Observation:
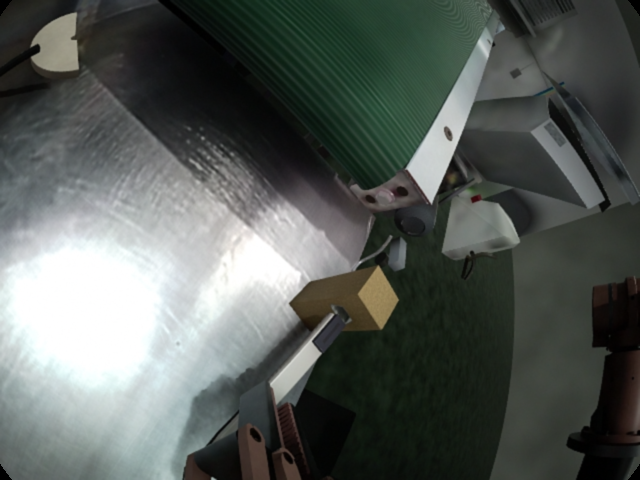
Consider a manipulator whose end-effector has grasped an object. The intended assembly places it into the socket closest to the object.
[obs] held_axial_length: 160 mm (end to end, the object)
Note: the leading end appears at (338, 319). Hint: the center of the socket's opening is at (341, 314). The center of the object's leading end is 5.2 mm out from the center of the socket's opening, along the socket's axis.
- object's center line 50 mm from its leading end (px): (294, 370)
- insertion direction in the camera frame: [0.56, -0.51, 0.66]
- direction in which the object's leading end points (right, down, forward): [0.60, -0.53, 0.61]
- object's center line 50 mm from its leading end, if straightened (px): (297, 370)
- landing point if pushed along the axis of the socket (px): (341, 314)
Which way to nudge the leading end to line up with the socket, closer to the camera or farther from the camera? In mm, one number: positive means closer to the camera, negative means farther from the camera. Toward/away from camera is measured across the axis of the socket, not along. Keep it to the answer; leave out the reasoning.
0.3
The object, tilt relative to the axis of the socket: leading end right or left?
right
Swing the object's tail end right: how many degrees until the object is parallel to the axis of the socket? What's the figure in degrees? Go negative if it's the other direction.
2
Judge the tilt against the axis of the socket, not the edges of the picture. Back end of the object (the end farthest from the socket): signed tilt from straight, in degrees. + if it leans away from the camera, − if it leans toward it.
4°
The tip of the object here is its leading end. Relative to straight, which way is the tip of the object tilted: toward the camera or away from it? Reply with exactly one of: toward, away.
toward
